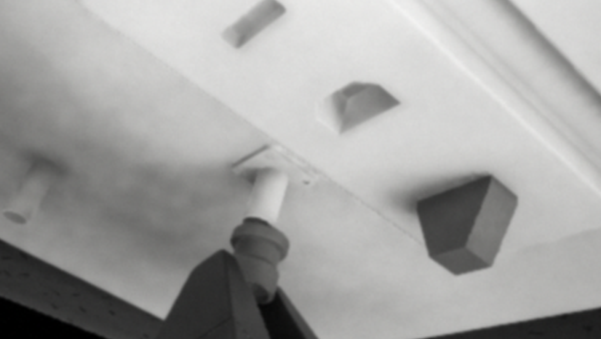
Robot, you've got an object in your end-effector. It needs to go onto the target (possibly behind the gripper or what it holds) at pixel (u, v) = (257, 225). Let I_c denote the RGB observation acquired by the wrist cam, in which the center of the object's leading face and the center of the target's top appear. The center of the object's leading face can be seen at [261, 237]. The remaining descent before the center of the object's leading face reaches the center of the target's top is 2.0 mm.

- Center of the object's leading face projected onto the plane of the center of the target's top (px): [263, 230]
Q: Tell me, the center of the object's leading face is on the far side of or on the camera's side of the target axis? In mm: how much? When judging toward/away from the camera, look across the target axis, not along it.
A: 2 mm to the far side
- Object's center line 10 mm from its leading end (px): [251, 273]
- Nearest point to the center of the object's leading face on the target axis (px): [255, 232]
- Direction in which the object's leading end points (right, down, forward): [0.18, -0.75, 0.63]
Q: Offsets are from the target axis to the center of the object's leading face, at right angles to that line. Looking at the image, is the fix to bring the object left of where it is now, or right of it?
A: The fix is to bring it left.
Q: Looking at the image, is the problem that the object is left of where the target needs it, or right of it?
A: It's right of it.
